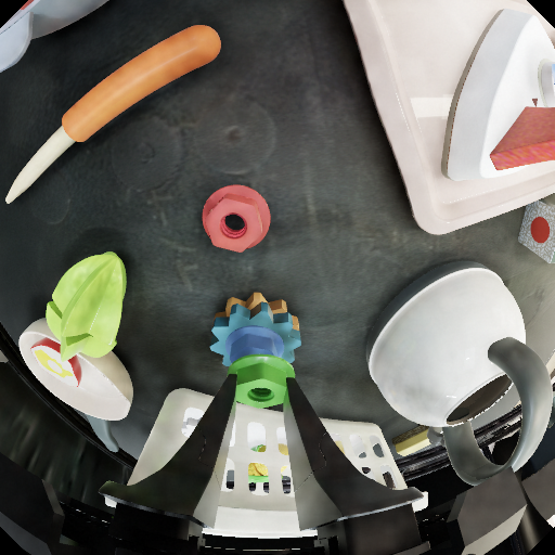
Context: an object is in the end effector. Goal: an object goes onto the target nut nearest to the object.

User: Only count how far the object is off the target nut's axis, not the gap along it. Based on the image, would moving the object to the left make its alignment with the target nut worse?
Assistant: No

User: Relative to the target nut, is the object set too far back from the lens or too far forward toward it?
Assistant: Too far forward toward the lens, 2.9 mm.

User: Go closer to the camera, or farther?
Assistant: Farther.
